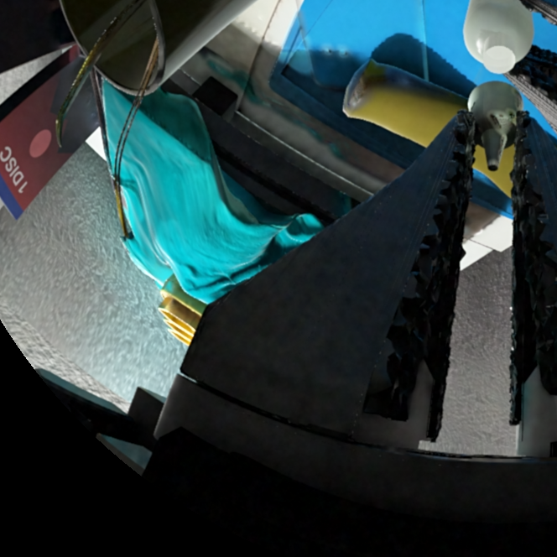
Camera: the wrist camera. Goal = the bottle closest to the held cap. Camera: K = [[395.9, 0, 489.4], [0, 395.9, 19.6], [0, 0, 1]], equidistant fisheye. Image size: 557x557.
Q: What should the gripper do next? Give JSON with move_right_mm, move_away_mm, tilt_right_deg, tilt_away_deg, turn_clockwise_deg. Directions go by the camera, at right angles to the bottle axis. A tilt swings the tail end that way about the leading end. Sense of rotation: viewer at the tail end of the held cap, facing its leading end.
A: {"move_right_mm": 0.2, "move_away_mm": 2.9, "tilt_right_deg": 0, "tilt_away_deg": -1, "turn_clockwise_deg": 0}
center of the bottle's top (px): (499, 60)
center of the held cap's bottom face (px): (496, 102)
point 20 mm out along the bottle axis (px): (497, 96)
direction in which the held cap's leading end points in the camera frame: [0.05, -0.45, 0.89]
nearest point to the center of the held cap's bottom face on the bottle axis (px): (496, 110)
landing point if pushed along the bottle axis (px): (498, 52)
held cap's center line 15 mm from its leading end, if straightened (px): (494, 140)
